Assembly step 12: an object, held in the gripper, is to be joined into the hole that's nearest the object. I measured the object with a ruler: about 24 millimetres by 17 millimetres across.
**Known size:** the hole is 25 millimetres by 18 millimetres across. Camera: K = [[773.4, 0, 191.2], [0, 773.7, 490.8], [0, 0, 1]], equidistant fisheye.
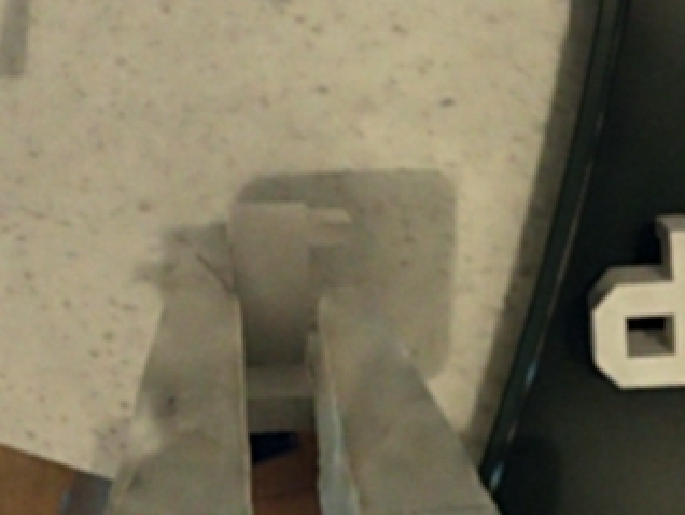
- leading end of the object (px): (288, 390)
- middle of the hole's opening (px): (235, 430)
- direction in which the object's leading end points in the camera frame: [0.05, 0.80, 0.60]
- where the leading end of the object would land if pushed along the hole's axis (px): (295, 429)
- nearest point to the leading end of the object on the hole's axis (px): (226, 392)
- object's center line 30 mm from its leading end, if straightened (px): (249, 206)

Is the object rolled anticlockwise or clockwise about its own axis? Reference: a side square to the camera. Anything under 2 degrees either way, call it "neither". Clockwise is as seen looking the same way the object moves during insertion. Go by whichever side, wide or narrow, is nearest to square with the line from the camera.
anticlockwise

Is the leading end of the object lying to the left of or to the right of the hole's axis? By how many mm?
right, 9.8 mm

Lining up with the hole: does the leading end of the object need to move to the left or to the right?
left

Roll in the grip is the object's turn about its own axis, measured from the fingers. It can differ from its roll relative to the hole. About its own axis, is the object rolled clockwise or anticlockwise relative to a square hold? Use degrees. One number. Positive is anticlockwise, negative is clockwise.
1

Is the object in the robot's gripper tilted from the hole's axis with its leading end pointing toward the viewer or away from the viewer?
away

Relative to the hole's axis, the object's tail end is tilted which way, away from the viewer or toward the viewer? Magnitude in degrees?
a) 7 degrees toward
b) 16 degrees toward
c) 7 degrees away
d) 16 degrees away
a

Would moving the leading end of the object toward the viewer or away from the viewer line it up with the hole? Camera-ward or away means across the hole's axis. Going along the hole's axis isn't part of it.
away

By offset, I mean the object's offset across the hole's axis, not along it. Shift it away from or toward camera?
Away
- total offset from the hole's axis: 10.7 mm
